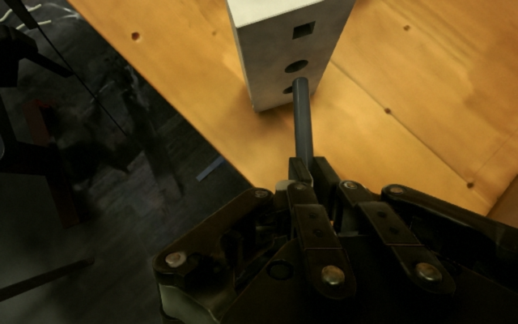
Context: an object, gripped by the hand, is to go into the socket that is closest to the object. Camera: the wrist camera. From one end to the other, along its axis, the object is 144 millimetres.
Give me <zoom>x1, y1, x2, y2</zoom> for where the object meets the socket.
<zoom>260, 40, 370, 150</zoom>
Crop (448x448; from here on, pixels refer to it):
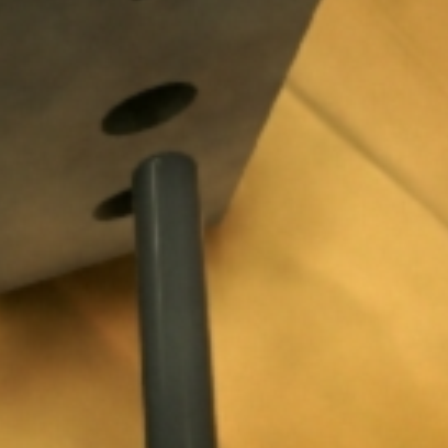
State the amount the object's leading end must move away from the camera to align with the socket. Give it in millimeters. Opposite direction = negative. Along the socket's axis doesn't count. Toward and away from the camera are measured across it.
4
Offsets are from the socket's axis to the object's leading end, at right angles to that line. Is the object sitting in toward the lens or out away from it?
in
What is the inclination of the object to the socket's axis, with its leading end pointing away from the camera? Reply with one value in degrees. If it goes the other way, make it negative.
12.0
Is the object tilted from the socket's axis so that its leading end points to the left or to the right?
Right
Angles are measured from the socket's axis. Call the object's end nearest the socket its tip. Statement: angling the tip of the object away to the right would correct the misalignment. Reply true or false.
false
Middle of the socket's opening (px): (148, 109)
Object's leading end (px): (165, 164)
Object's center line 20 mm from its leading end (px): (172, 273)
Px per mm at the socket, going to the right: 6.0
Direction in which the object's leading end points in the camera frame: [-0.02, -0.97, 0.25]
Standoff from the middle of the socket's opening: 11 mm
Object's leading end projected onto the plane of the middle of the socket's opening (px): (144, 102)
